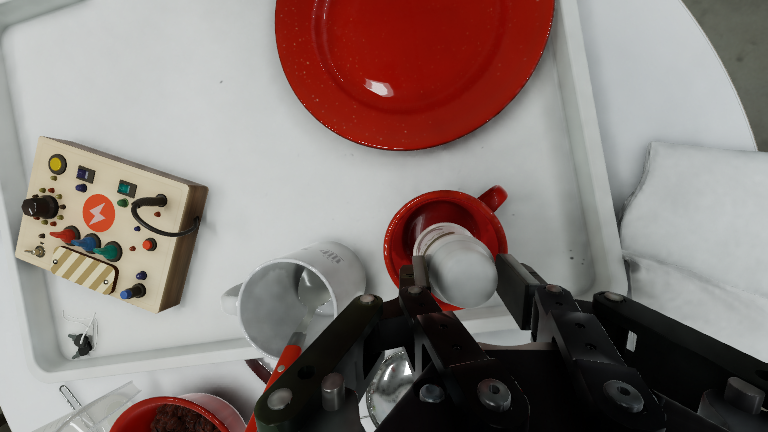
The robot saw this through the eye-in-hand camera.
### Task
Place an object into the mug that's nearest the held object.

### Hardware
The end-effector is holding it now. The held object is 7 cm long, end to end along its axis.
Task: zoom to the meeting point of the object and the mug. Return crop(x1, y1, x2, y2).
crop(350, 110, 590, 350)
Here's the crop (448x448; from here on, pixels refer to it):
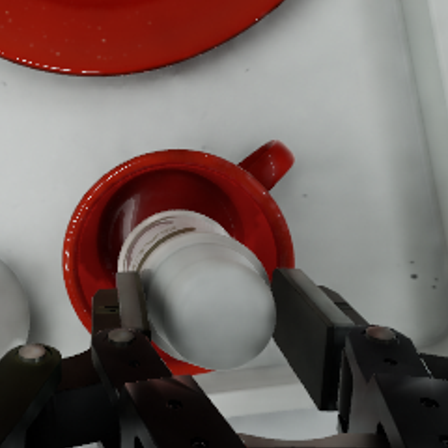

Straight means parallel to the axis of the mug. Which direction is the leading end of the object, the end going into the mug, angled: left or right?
left

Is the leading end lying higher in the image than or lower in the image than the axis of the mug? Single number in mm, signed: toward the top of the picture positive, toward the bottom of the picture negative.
0

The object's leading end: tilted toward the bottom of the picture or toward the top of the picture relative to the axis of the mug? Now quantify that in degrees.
0°
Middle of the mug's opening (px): (175, 264)
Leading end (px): (178, 270)
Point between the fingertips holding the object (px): (203, 300)
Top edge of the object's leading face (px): (178, 209)
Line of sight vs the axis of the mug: 9°
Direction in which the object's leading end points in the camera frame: [0.05, -0.04, 1.00]

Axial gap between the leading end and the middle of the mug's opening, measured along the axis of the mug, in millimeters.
Hard to tell from nearly end-on: probably 5 to 29 mm. A side view would help.
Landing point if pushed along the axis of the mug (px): (176, 264)
